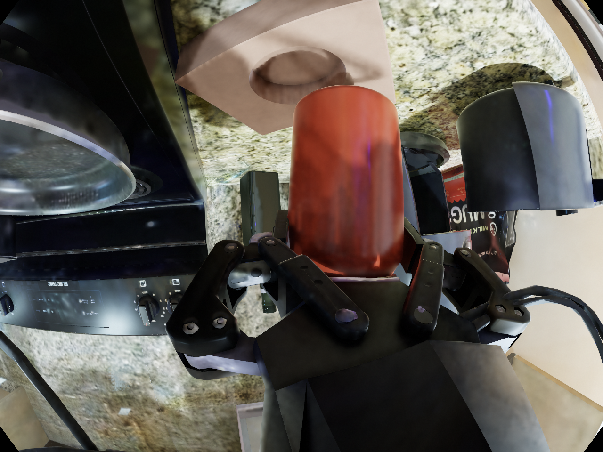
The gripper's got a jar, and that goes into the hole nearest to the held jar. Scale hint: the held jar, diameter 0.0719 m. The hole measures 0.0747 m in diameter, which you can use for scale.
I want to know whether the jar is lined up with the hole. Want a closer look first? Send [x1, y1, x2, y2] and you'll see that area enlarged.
[130, 0, 490, 360]
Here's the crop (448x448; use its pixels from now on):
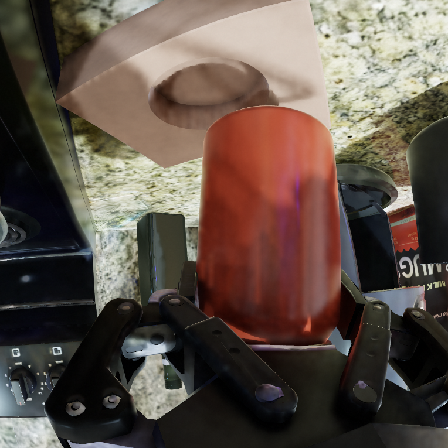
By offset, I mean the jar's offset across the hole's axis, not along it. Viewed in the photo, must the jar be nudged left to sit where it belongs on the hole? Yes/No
Yes
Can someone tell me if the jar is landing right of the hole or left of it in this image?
It's landing right of it.
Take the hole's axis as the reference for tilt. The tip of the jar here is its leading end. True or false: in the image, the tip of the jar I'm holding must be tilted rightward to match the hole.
False
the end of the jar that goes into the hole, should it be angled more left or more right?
left
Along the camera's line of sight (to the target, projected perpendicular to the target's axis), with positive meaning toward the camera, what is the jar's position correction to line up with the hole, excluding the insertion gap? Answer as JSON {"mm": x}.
{"mm": -1.8}
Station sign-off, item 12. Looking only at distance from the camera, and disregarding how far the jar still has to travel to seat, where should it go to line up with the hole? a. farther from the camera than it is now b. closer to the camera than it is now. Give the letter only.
a
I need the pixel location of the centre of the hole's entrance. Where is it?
(209, 98)
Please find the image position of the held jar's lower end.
(268, 139)
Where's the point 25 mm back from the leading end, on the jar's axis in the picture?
(269, 179)
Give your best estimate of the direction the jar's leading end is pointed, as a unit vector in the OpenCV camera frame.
[0.04, -1.00, 0.08]
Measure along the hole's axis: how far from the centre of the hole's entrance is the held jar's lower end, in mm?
36.7 mm
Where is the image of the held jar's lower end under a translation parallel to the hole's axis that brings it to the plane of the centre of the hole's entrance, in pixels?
(258, 90)
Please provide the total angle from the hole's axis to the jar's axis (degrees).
8
